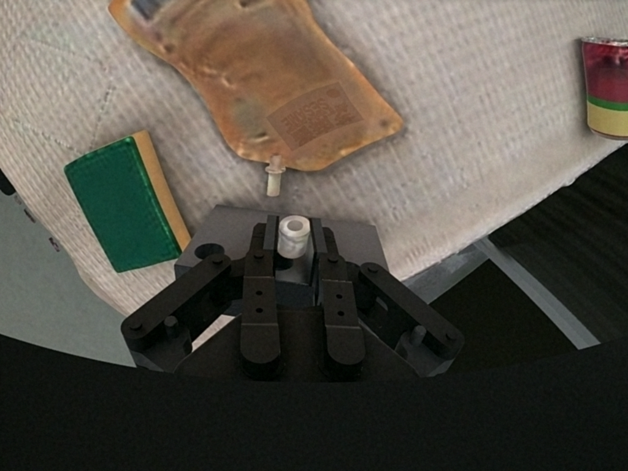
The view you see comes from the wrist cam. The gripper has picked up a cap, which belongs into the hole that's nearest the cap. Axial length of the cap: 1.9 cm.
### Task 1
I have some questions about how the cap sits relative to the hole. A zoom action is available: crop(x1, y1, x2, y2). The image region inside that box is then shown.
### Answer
crop(240, 200, 340, 300)
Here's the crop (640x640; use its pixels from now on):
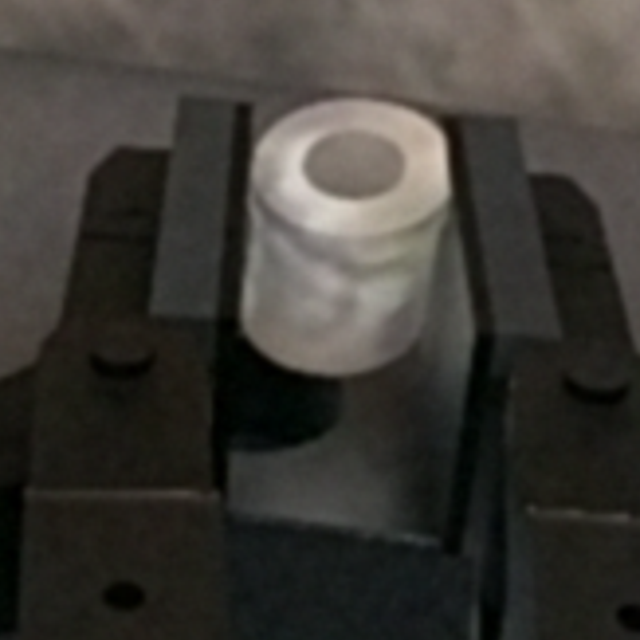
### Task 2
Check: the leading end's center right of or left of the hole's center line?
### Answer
Right
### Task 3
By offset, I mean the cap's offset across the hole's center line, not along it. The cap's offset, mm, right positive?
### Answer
6.7 mm
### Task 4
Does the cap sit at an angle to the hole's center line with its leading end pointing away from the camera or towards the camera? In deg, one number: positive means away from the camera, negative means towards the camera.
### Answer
11
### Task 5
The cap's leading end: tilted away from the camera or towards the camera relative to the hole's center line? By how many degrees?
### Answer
Away, 11 degrees
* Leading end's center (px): [327, 321]
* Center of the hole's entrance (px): [244, 391]
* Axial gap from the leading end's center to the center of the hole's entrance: 6.2 mm
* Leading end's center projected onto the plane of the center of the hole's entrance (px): [320, 379]
